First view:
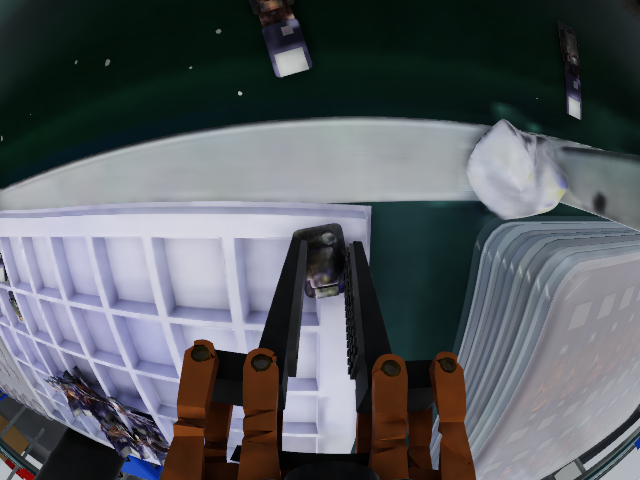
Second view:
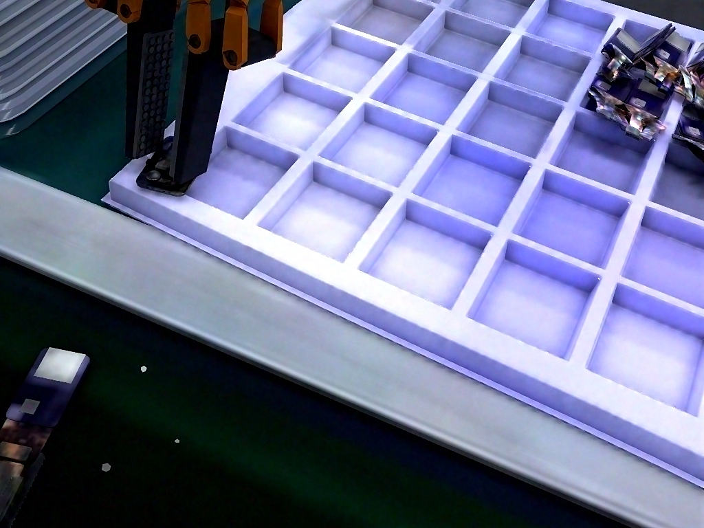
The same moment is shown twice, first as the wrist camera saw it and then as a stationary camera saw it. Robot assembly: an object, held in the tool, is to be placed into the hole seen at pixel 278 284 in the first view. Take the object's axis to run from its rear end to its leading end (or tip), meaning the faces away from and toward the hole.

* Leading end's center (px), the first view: [323, 261]
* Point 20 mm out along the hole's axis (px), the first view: [273, 302]
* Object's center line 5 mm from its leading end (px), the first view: [323, 265]
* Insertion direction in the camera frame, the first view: [-0.01, -0.30, 0.95]
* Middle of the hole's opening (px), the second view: [233, 169]
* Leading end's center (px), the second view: [175, 166]
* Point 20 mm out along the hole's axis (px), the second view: [231, 138]
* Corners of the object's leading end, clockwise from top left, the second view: [167, 136], [214, 147], [183, 198], [133, 185]
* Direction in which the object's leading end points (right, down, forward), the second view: [-0.07, 0.65, 0.76]
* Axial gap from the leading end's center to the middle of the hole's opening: 2 mm
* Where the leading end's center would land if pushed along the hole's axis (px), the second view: [175, 169]
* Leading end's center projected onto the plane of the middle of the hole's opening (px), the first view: [322, 260]
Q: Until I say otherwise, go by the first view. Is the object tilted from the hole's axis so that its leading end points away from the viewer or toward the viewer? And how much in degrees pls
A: Away, 1°
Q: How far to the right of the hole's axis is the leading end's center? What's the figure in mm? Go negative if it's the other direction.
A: 23
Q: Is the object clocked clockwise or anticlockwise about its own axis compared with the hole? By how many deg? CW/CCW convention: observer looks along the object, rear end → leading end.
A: Anticlockwise, 12°
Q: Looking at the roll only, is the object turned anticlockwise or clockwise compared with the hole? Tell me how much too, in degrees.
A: Anticlockwise, 12°
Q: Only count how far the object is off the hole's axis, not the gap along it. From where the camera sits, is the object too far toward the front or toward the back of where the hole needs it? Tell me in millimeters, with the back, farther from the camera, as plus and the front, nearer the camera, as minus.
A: -18 mm
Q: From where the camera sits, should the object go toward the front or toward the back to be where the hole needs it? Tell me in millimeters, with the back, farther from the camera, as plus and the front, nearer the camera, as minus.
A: +18 mm
